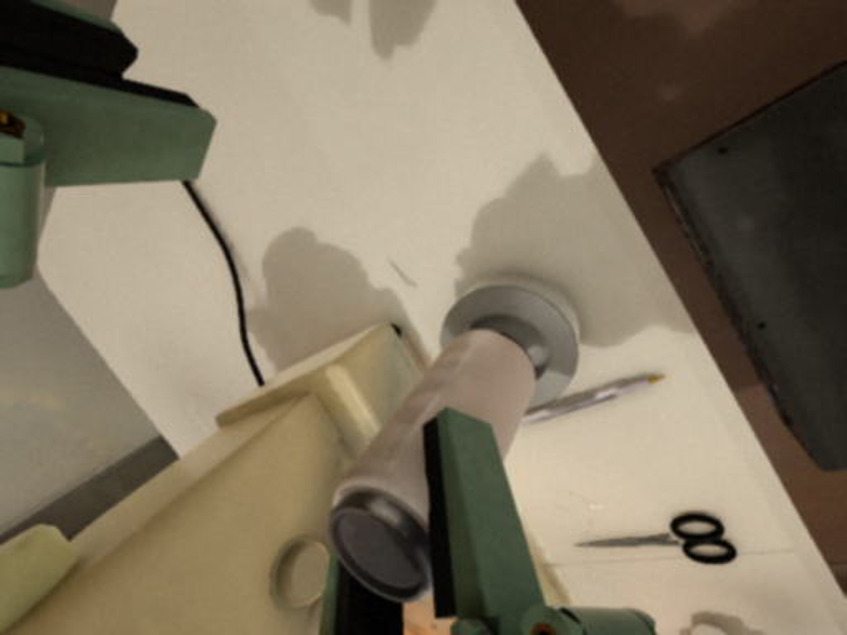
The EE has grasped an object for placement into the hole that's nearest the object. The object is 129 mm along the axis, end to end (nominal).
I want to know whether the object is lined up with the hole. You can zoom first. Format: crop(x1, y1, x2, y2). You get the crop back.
crop(330, 135, 830, 635)
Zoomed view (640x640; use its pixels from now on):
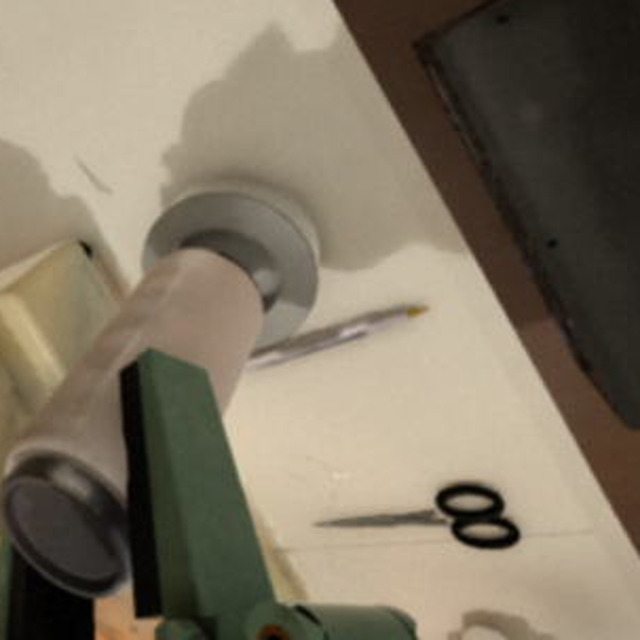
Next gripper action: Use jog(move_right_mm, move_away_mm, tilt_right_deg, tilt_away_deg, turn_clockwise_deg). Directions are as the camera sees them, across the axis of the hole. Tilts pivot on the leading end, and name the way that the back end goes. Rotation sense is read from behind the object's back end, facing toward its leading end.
jog(4.2, -0.3, 3, 2, 0)
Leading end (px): (204, 295)
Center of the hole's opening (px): (222, 276)
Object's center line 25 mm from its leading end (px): (189, 320)
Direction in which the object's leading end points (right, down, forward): [0.42, -0.31, 0.85]
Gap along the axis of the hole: 24 mm
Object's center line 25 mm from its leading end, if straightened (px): (190, 323)
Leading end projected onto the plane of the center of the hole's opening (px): (215, 273)
